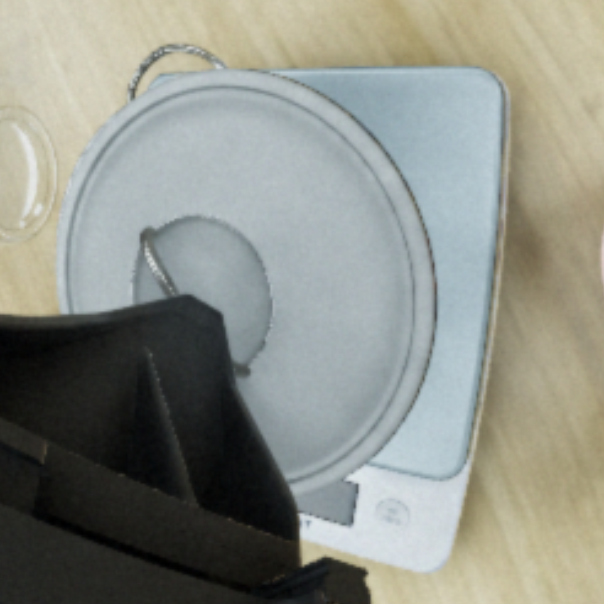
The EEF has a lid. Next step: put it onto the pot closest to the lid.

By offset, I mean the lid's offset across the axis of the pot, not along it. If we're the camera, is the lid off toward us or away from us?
toward us

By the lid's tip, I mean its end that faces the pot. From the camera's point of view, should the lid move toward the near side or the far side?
Toward the far side.

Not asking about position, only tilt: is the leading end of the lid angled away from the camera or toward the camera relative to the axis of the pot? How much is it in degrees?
0.8° toward
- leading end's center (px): (220, 292)
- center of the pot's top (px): (192, 275)
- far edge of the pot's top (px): (62, 313)
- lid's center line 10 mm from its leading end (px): (200, 298)
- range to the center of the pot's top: 20.8 cm
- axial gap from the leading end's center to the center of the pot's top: 16.4 mm
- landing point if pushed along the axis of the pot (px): (249, 282)
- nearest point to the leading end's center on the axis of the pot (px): (160, 283)
